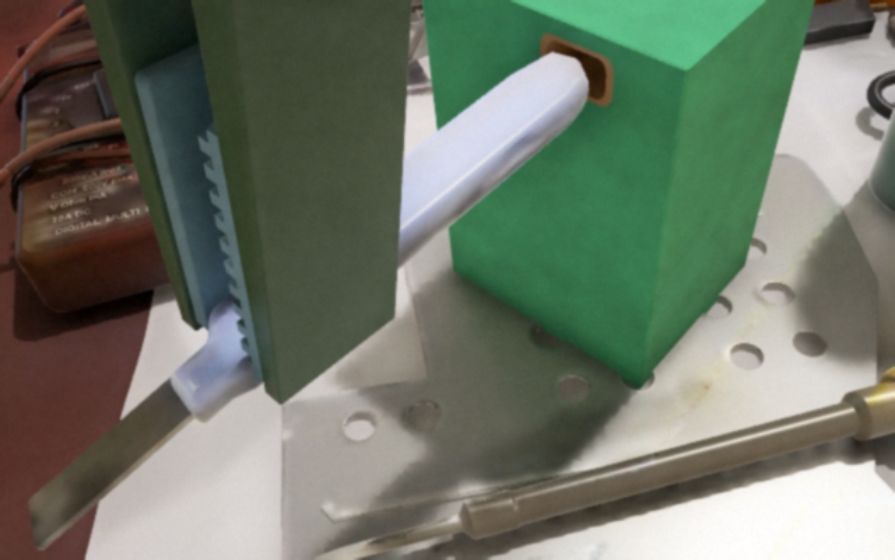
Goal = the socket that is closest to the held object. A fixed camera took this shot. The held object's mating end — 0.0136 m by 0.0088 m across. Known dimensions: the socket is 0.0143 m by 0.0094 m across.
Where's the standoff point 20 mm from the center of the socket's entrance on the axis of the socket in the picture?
(509, 123)
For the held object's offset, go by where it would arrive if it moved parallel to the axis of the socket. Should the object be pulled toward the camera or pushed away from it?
pushed
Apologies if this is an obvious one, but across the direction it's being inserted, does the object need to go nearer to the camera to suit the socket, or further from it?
further
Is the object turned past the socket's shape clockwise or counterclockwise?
clockwise
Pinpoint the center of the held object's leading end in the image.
(574, 70)
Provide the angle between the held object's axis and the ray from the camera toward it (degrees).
50 deg
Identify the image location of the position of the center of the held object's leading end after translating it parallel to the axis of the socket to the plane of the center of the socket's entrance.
(576, 68)
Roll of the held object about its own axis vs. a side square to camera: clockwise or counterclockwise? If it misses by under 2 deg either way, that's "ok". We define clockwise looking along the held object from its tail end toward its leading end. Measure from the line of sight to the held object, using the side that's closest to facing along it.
counterclockwise
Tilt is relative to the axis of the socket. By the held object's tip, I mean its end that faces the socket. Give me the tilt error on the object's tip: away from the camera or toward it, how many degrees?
Toward the camera, 2°
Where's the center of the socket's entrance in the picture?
(575, 70)
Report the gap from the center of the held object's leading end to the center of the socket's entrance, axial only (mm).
0.7 mm
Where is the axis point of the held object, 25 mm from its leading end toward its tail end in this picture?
(489, 139)
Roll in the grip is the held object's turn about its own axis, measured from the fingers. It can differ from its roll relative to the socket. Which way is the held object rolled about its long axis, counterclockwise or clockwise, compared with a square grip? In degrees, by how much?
clockwise, 6 deg
